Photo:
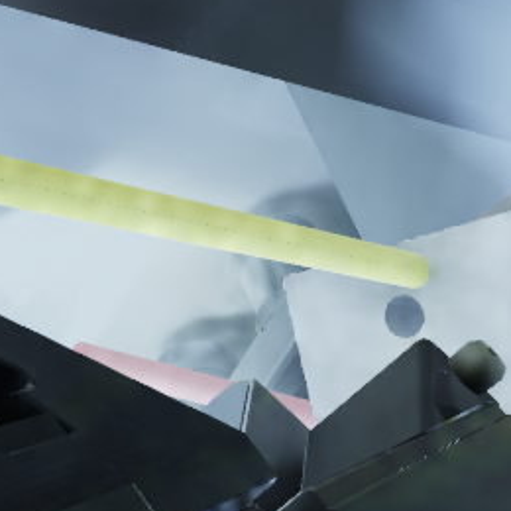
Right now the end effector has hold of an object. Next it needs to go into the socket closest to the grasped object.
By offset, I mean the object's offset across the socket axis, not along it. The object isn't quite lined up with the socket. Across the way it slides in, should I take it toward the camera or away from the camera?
away
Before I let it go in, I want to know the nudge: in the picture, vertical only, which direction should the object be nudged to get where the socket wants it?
Down
